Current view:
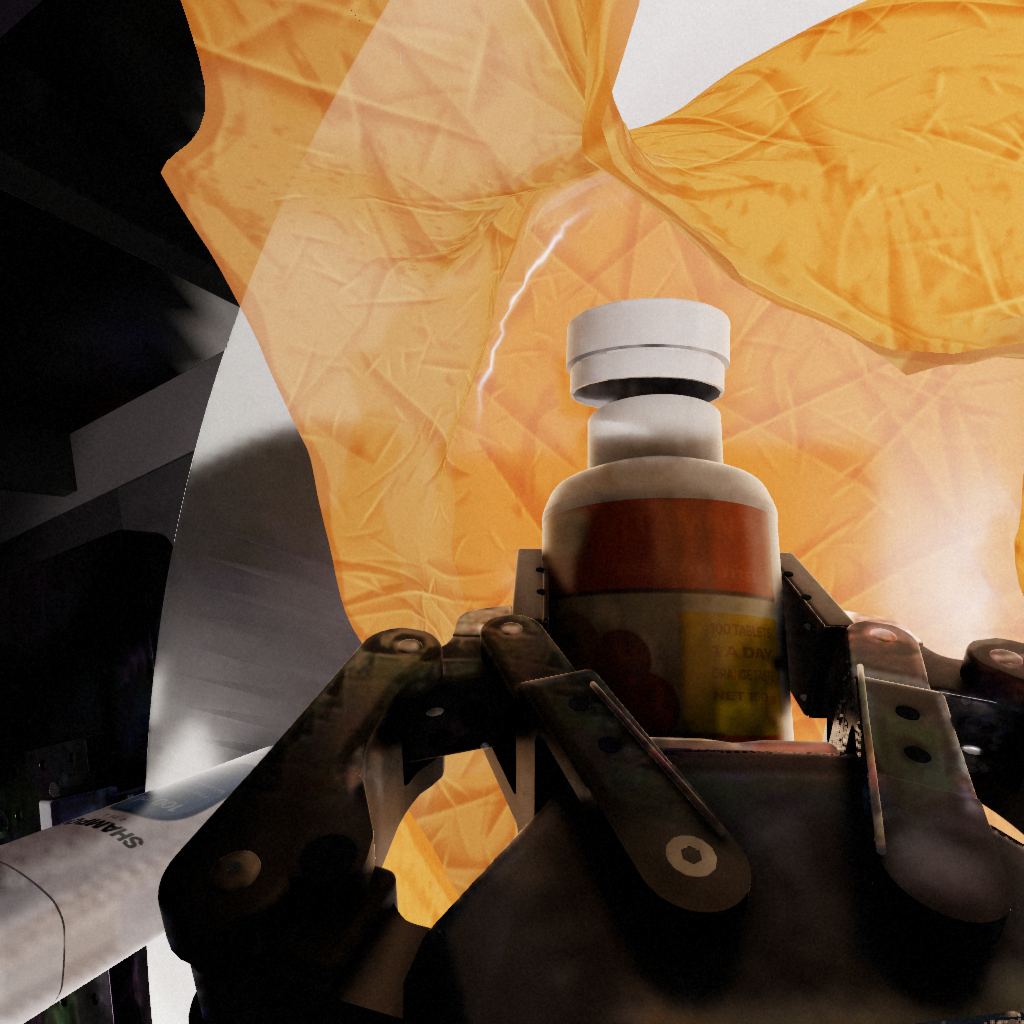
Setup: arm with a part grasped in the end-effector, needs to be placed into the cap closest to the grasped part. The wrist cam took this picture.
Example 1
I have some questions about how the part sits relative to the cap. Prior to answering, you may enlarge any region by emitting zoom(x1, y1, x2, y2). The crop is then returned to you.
zoom(440, 300, 950, 810)
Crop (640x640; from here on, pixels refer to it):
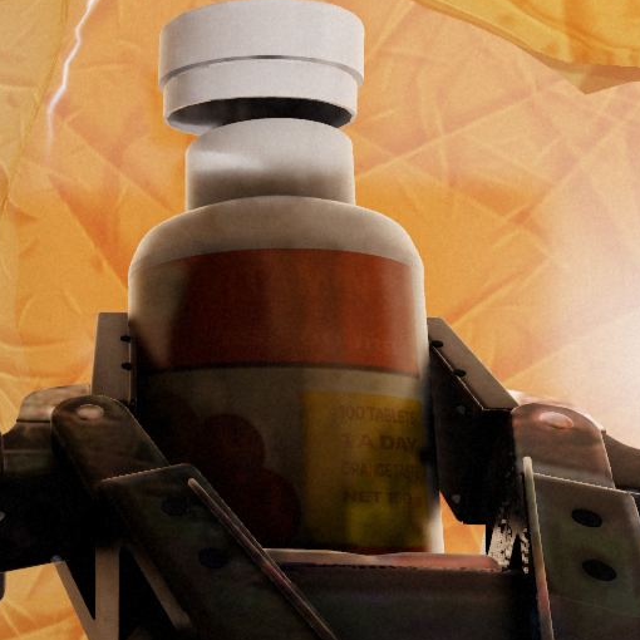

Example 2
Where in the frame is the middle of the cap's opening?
x=257, y=120

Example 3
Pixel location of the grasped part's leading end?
x=267, y=153

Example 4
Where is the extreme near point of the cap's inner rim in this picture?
x=257, y=96

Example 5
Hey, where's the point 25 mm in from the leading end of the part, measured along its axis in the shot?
x=270, y=273

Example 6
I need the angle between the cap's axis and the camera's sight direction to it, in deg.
77

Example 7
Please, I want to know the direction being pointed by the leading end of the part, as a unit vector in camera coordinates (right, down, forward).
[0.03, -0.96, 0.27]

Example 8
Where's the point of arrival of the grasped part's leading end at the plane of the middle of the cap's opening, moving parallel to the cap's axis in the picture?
x=267, y=125

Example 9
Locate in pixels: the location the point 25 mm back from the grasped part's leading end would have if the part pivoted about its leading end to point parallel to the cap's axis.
x=264, y=277

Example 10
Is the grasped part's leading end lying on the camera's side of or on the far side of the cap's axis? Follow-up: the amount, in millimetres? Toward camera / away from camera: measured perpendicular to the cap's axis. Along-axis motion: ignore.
4.4 mm to the far side

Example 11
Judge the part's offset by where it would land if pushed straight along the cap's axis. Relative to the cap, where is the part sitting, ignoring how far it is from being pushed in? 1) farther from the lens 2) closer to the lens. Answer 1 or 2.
1

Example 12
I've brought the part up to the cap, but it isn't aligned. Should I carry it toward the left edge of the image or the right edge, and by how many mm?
The left edge, 2.0 mm

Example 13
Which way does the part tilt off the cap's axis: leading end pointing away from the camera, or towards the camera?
Away

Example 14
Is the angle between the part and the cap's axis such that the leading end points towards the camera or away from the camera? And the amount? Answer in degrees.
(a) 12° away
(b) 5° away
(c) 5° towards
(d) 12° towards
a

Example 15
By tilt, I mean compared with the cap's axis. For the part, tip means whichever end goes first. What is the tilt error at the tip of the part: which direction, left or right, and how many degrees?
Left, 2°

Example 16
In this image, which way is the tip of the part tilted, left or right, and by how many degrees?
Left, 2 degrees
